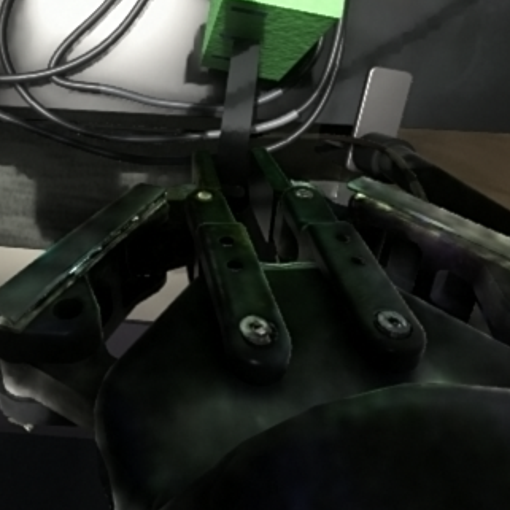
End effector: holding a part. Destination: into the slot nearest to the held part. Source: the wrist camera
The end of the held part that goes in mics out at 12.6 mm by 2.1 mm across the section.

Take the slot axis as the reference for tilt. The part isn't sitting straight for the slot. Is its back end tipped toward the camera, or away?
Toward
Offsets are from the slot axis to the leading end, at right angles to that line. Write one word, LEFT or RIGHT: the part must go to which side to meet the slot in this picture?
LEFT
